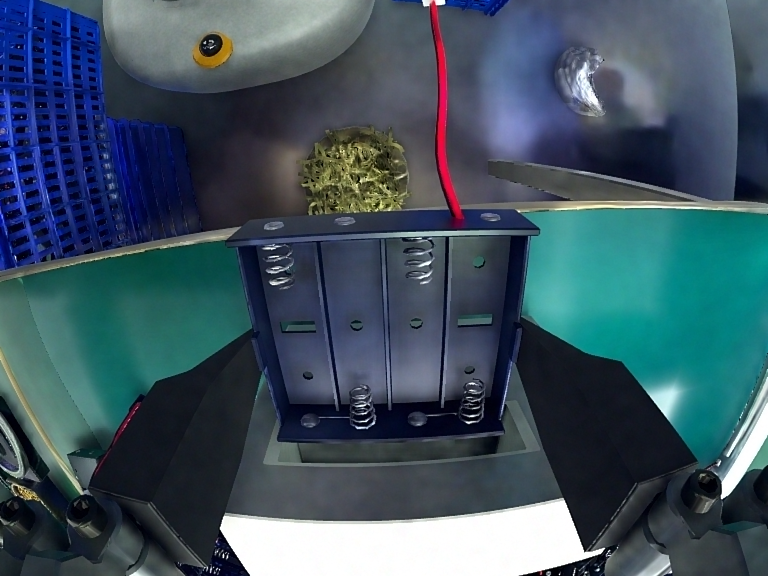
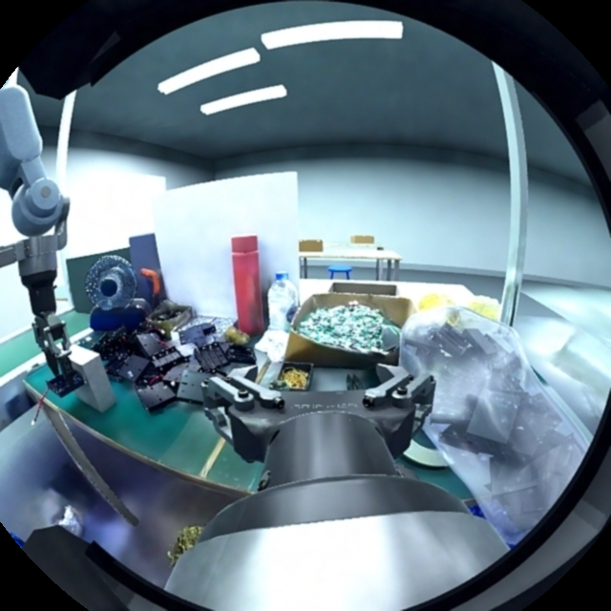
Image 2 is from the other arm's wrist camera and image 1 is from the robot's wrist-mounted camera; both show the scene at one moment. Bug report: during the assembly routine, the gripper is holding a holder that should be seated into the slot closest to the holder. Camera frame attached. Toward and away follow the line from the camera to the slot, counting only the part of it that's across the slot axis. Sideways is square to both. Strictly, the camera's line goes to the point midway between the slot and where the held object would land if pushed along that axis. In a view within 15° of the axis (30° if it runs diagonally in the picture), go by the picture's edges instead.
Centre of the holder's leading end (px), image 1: (390, 424)
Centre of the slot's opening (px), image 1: (401, 435)
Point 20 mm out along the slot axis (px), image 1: (401, 378)
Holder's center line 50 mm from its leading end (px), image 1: (383, 258)
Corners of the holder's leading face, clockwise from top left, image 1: (288, 406), (492, 399), (504, 437), (277, 444)
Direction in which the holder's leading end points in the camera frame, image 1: [0.04, 0.90, 0.43]
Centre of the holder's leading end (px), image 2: (76, 375)
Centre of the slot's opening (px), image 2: (76, 373)
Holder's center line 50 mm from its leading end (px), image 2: (56, 387)
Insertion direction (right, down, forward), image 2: [0.22, -0.31, 0.92]
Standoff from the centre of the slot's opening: 2 mm
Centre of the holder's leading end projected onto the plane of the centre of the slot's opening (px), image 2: (77, 375)
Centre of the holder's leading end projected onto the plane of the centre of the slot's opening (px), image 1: (390, 430)
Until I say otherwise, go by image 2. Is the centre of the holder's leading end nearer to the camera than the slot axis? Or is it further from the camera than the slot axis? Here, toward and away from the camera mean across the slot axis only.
Nearer
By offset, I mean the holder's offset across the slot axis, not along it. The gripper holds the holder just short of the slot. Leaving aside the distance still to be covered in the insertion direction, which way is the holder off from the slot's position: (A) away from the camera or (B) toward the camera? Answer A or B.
B
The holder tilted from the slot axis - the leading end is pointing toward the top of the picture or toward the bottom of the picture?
Down
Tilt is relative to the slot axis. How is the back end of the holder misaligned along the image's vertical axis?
Tilted up
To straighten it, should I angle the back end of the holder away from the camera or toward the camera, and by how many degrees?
Away from the camera, 2.5 degrees
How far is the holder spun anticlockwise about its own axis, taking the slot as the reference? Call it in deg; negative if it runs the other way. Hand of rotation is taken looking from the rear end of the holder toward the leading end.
-1.3
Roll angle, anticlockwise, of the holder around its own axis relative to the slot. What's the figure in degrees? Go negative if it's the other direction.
-1.3
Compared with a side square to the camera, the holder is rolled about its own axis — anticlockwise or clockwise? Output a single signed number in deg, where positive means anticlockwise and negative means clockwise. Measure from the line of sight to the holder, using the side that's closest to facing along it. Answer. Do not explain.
-25.0
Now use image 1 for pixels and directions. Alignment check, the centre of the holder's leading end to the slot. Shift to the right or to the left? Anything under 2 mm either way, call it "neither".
Right
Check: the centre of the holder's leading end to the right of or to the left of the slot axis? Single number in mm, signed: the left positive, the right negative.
3
